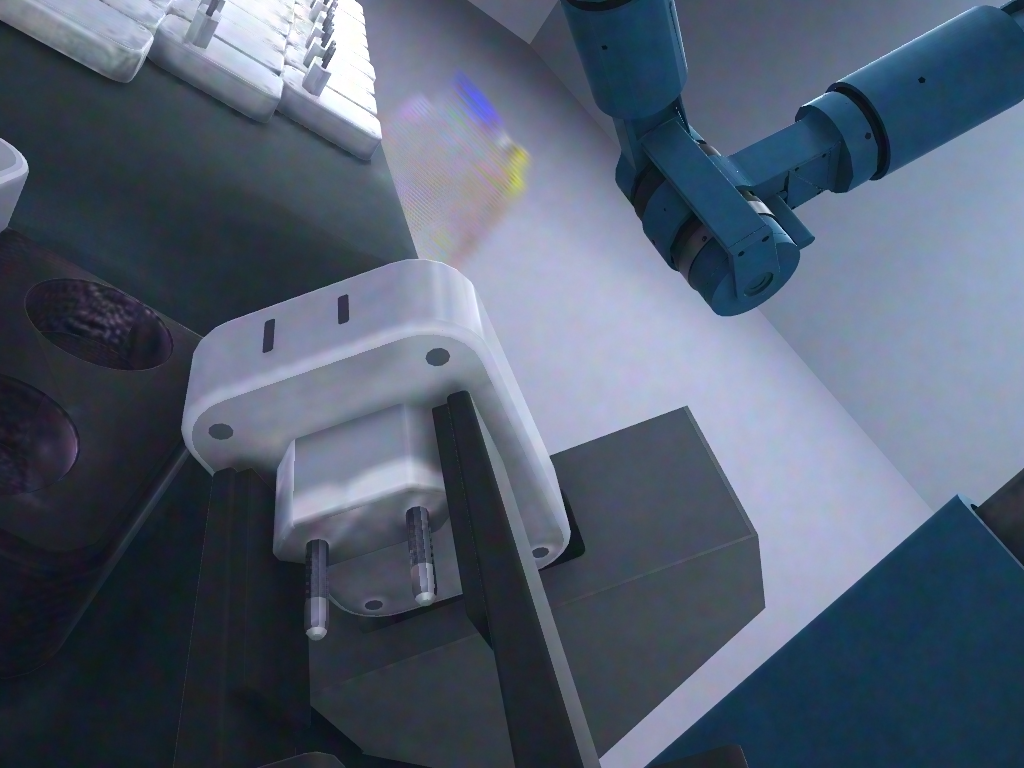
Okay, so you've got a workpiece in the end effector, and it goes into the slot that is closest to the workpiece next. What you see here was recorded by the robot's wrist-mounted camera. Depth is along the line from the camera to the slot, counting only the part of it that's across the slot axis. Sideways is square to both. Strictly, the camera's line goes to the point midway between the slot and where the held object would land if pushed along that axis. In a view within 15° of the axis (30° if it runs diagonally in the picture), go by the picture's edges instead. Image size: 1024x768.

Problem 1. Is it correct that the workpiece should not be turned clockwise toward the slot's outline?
Yes
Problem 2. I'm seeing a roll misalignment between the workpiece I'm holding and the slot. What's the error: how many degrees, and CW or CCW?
4° CW
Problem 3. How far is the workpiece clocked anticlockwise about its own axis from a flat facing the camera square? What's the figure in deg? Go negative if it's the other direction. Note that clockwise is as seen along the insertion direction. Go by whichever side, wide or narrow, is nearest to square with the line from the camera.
-21
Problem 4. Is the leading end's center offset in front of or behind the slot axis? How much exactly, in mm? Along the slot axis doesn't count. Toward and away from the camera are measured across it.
In front, 2 mm
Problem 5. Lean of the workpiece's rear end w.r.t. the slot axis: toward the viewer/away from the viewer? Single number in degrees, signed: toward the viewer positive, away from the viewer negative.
-1
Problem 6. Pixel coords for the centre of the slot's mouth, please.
[464, 558]
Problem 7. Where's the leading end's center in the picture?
[462, 559]
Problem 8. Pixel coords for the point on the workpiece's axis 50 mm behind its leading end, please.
[383, 440]
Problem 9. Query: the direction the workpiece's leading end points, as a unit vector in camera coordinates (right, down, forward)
[0.29, 0.65, 0.70]
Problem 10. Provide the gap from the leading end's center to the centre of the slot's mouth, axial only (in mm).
3 mm
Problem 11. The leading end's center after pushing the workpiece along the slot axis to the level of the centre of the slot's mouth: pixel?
[465, 564]
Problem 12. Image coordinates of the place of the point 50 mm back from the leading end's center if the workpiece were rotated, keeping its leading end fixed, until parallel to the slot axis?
[389, 439]
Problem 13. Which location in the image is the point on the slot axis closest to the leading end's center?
[461, 553]
